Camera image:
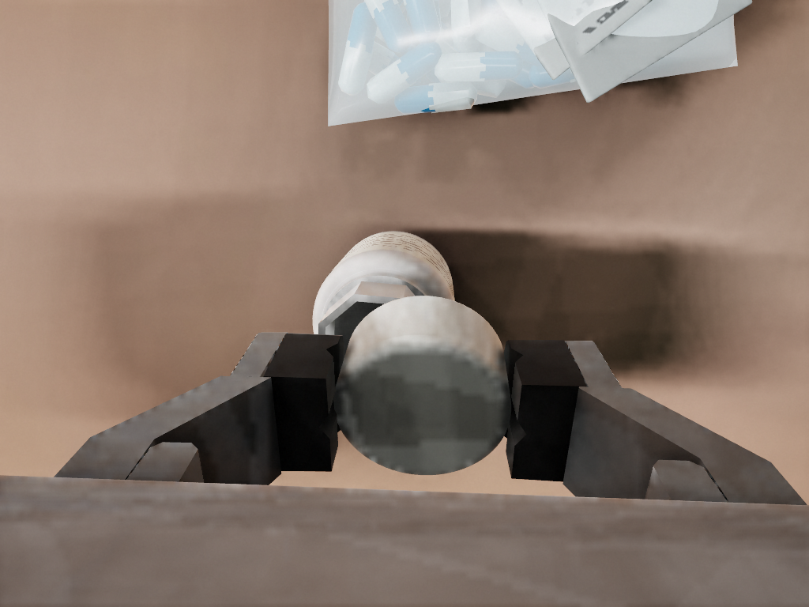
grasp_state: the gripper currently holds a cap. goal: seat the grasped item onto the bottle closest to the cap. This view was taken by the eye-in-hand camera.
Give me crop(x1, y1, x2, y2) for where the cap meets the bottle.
crop(220, 150, 650, 580)
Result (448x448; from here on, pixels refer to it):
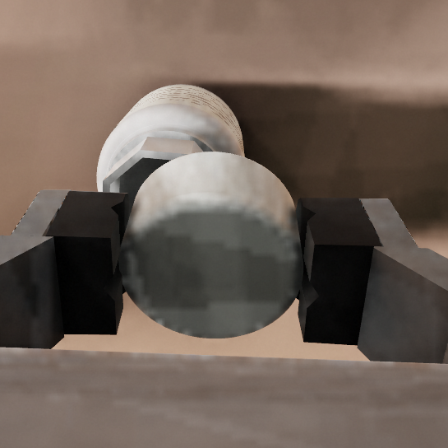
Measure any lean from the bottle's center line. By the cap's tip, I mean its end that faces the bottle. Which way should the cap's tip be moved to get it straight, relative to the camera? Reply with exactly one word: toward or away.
away
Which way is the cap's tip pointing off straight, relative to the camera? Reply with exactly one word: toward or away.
toward
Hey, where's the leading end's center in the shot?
(213, 222)
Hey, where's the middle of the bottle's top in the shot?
(161, 210)
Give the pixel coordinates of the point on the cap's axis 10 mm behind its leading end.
(210, 258)
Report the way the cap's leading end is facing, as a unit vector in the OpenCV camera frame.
[0.08, -0.50, 0.86]
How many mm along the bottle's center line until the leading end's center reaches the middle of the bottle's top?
4.1 mm
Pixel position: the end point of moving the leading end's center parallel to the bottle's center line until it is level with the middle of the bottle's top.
(214, 214)
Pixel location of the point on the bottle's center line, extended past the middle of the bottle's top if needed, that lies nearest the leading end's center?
(158, 218)
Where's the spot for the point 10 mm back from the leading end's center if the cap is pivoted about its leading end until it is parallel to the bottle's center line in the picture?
(212, 245)
